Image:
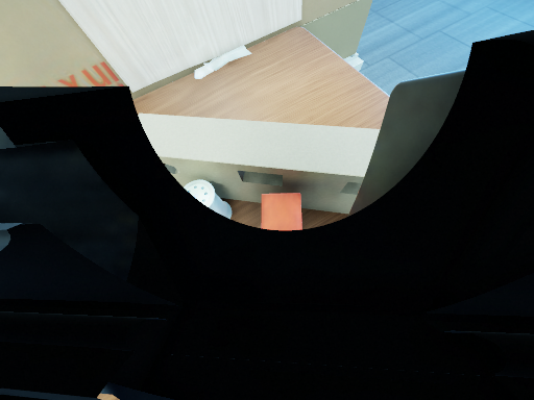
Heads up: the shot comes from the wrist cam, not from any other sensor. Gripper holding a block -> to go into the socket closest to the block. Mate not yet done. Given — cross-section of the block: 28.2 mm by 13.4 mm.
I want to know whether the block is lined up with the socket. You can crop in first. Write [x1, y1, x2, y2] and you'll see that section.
[180, 100, 340, 260]
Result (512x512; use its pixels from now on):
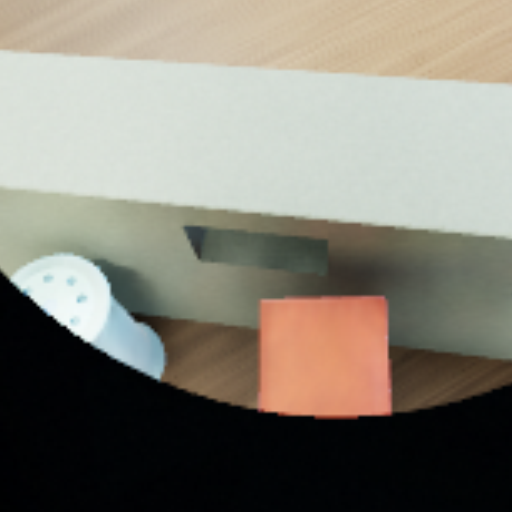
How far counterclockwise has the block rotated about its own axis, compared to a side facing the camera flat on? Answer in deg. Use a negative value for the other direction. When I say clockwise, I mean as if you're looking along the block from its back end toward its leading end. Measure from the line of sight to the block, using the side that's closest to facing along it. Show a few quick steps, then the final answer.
Across its leading end, its midline runs from (262, 304) to (383, 302)
Square to the camera, that would run from (262, 304) to (383, 302)
So it's rolled about 0°
Final answer: 0
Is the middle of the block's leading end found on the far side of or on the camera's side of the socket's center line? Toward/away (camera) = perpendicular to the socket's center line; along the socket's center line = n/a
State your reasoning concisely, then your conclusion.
Leading end at (322, 303), socket at (258, 251)
Gap along the axis ≈ 8.7 mm
Pushed straight in, it lands at (327, 270)
Its miss has a component of 7.6 px away from the camera
Scale that way ≈ 1.88 px/mm
Offset = 7.6 / 1.88 = 4.0 mm
Final answer: far side
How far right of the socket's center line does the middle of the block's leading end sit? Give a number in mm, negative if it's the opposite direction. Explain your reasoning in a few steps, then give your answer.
Leading end at (322, 303), socket at (258, 251)
Gap along the axis ≈ 8.7 mm
Pushed straight in, it lands at (327, 270)
Its miss has a component of 71.2 px right
Scale that way ≈ 4.23 px/mm
Offset = 71.2 / 4.23 = 16.8 mm
Final answer: 16.8
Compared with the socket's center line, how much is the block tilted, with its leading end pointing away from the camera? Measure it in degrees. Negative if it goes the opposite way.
-10
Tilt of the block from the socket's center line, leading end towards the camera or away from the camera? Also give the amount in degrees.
towards, 10°
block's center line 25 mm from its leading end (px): (324, 410)
